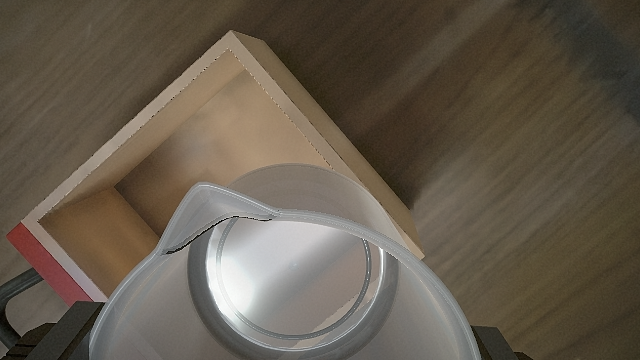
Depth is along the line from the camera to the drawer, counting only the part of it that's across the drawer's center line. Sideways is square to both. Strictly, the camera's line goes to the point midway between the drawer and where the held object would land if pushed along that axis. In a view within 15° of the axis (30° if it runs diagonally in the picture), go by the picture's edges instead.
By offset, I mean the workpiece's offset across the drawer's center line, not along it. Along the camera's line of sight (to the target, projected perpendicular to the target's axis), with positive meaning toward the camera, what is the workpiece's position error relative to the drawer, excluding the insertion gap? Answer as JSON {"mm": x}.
{"mm": 19.5}
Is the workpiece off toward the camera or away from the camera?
toward the camera
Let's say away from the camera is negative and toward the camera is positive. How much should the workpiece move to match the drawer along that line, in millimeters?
-19.5 mm
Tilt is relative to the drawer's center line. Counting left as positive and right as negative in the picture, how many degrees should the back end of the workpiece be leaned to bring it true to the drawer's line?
4°
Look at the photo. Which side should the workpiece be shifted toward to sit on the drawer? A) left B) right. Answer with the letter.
A
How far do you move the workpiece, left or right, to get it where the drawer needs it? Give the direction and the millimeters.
27.0 mm left
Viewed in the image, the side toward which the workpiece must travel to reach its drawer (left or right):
Left
